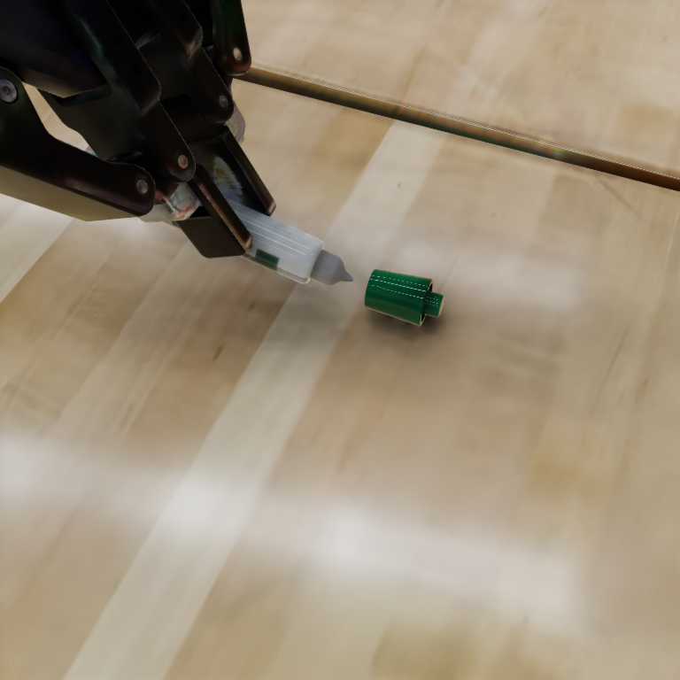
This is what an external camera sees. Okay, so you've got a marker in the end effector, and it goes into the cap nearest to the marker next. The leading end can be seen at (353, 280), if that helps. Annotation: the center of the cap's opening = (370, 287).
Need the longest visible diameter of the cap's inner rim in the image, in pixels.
36 px

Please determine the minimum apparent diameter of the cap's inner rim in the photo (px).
7 px

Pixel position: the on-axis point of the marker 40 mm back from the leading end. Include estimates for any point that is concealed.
(254, 236)

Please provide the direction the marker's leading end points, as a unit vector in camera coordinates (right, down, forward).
[0.91, 0.41, -0.01]

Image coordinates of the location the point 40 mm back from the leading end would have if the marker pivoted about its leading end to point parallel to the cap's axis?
(253, 254)

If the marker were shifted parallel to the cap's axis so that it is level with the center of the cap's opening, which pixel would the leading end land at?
(368, 284)

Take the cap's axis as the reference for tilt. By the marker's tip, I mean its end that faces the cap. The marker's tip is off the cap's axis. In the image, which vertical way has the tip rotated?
Down

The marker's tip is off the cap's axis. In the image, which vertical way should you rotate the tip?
Up

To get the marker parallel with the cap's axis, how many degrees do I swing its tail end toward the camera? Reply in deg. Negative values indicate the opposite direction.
-11.2

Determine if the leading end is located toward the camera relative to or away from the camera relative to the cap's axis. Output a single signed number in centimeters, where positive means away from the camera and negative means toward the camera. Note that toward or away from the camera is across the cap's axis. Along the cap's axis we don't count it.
-0.6

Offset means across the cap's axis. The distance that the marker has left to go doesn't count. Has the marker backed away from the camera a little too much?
No
